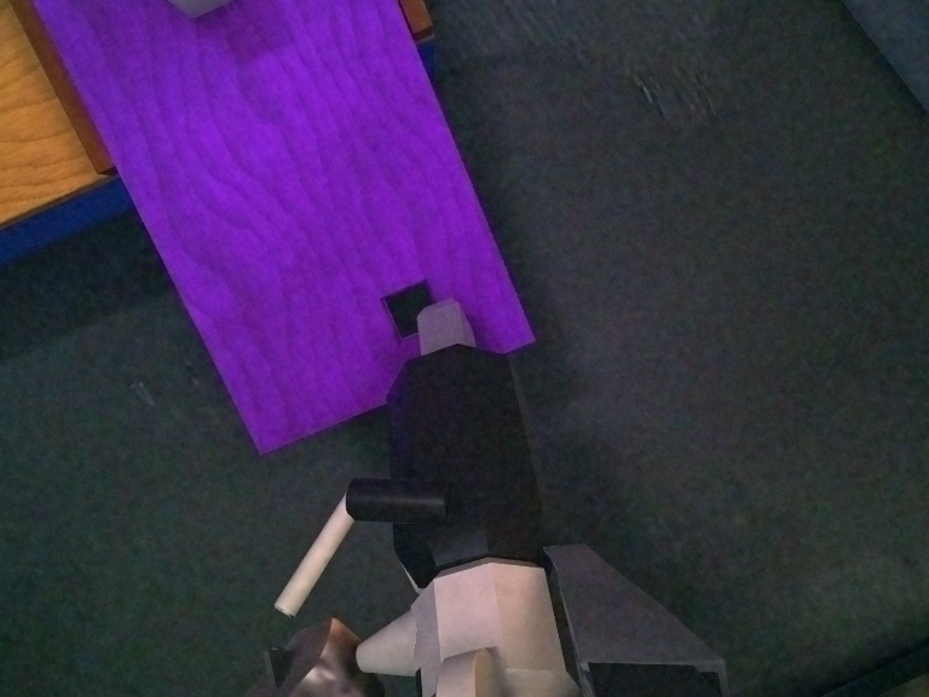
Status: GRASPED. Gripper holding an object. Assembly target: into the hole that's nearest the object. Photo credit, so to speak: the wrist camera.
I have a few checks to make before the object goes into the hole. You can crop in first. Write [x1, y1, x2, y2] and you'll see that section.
[290, 190, 520, 420]
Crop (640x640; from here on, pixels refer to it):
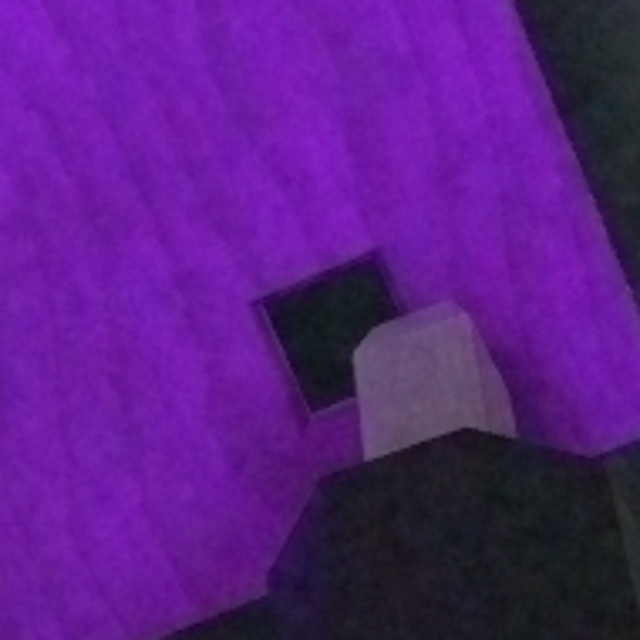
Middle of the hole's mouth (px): (339, 341)
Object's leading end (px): (426, 341)
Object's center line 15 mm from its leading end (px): (445, 471)
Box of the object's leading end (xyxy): [361, 290, 489, 389]
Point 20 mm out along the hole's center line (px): (327, 375)
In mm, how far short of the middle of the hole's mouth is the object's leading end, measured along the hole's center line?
Unclear from nearly end-on: about 3 to 20 mm. A look from the side would settle it.
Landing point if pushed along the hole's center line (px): (426, 332)
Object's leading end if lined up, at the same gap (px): (336, 350)
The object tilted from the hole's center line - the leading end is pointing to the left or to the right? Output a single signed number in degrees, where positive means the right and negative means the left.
-6
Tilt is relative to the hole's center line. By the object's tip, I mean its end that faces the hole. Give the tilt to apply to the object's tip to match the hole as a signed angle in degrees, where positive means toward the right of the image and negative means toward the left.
+6°
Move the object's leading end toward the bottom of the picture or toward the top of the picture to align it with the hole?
Down
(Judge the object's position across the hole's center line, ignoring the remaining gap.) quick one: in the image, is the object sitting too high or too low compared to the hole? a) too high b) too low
a
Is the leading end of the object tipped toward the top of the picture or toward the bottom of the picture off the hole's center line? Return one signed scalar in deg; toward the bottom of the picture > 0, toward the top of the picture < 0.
-35
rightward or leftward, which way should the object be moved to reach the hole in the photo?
leftward
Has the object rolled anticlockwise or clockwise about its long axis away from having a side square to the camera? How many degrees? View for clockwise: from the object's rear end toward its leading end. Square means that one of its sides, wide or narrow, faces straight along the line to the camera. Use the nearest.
15° anticlockwise
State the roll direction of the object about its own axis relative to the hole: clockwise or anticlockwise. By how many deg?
0°
